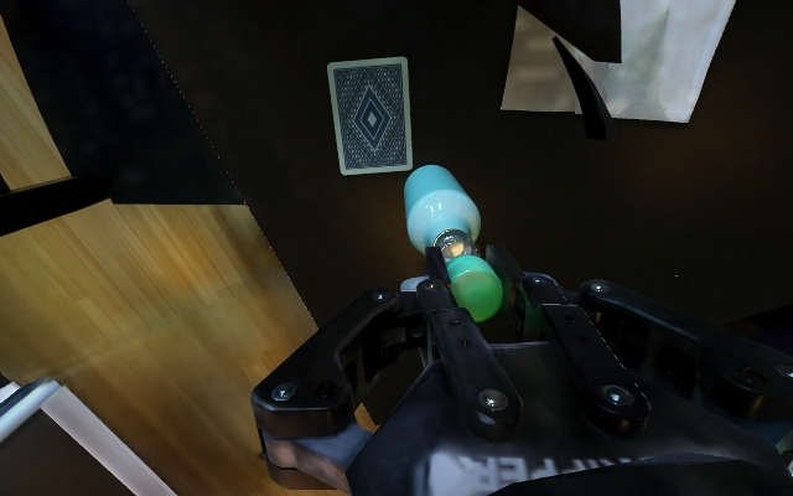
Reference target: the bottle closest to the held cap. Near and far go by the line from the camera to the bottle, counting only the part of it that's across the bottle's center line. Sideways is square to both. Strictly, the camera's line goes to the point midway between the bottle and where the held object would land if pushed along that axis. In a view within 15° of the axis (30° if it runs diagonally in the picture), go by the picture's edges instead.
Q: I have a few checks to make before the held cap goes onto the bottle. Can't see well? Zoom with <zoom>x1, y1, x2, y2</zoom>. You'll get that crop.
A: <zoom>390, 200, 520, 330</zoom>
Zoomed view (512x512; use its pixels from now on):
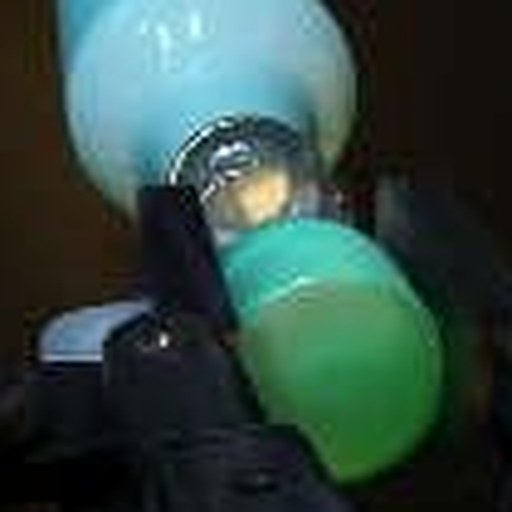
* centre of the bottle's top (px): [283, 291]
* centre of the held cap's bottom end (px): [296, 319]
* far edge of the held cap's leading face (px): [334, 412]
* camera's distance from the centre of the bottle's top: 17.1 cm
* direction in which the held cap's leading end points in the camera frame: [0.00, -0.23, 0.97]
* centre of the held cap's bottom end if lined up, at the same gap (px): [290, 307]
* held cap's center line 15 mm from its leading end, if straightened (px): [322, 385]
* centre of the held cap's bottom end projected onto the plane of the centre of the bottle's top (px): [290, 302]

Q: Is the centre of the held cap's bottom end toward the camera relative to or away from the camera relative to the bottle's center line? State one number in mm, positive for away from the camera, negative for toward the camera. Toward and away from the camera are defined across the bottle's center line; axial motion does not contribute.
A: 1.8

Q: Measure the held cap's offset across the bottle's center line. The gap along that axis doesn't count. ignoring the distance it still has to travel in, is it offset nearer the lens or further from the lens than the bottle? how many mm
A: further from the lens, 1.8 mm

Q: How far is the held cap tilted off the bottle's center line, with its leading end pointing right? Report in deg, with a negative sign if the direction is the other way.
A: -3.6

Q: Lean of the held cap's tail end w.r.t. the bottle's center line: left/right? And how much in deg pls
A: right, 3.6°

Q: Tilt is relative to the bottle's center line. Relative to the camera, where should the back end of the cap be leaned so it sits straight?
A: Away from the camera
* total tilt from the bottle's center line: 9.9°
